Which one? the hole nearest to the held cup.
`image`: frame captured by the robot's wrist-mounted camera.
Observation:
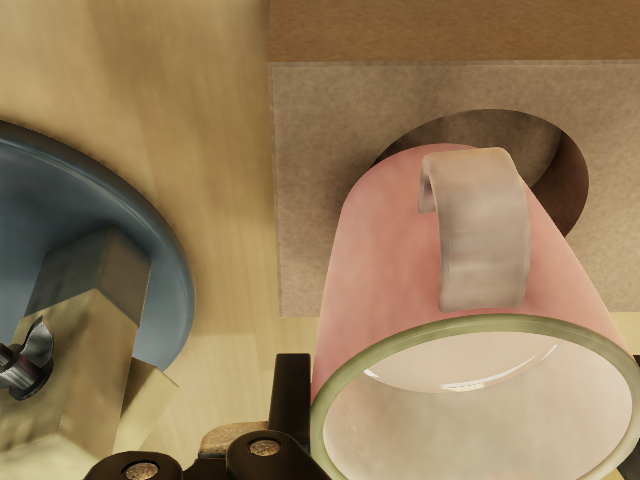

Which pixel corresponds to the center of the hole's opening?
(470, 206)
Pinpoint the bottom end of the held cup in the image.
(433, 219)
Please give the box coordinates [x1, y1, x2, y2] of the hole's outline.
[355, 108, 588, 284]
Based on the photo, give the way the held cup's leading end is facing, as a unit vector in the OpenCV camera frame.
[-0.01, -0.66, 0.75]
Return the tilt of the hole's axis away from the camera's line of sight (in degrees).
43.3 degrees
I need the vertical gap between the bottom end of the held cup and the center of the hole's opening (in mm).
1.9 mm
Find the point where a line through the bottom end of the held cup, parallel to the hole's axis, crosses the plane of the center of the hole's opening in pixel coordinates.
(432, 214)
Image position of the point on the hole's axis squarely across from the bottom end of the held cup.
(471, 210)
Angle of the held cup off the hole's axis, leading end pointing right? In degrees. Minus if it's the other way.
0.3
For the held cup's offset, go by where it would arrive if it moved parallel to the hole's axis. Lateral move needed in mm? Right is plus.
10.0 mm
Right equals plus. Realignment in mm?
10.0 mm
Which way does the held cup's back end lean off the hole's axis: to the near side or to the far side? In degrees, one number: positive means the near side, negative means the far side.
3.3
